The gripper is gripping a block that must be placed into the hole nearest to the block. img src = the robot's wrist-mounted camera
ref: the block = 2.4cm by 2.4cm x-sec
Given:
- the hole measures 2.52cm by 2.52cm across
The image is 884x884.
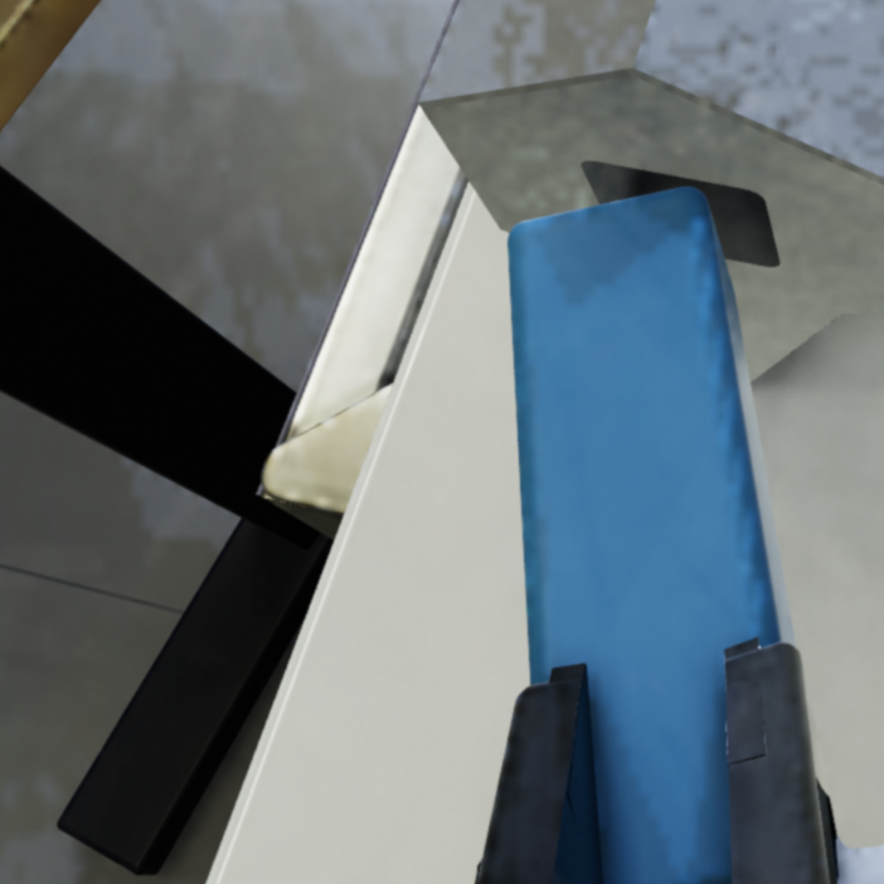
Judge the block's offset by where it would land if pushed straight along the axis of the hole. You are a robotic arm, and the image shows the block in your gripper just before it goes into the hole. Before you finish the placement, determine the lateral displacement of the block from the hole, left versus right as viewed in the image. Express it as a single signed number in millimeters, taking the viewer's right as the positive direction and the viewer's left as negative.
-6 mm
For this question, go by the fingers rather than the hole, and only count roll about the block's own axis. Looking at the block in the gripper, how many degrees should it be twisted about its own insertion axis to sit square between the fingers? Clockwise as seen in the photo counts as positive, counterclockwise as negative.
2°
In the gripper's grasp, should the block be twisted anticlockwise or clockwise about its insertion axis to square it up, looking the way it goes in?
Clockwise
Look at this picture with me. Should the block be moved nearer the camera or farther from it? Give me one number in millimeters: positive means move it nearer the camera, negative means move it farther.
-14 mm
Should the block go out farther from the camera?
Yes
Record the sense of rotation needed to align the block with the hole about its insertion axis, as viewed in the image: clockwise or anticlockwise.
clockwise
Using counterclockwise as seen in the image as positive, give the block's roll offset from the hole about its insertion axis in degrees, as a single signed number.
3
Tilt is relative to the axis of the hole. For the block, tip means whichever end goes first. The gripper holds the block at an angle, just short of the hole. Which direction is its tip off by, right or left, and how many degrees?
Left, 20 degrees
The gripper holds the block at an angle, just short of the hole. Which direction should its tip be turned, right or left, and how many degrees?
Right, 20 degrees
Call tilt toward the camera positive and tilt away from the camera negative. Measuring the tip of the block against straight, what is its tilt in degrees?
-19°
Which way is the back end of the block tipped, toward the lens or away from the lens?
Toward the lens
